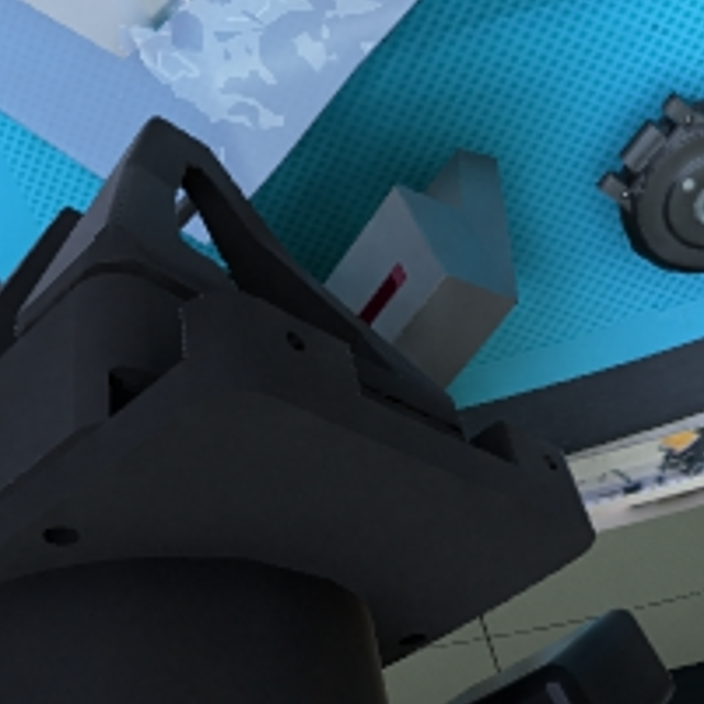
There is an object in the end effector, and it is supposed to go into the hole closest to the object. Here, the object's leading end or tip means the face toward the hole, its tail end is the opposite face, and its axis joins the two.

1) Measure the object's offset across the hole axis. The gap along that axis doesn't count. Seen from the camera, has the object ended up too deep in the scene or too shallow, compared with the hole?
Too deep
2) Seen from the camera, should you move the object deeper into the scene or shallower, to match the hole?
Shallower
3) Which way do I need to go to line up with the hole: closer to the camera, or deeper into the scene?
Closer to the camera.
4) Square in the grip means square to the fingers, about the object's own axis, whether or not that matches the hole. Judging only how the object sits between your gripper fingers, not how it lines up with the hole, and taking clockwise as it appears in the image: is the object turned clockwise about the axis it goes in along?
No
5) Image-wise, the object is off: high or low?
High
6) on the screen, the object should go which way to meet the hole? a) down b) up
a
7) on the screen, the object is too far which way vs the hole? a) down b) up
b
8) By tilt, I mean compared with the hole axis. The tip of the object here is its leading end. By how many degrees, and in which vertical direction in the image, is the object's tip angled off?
10° down
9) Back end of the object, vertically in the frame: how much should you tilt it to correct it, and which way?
10°, down
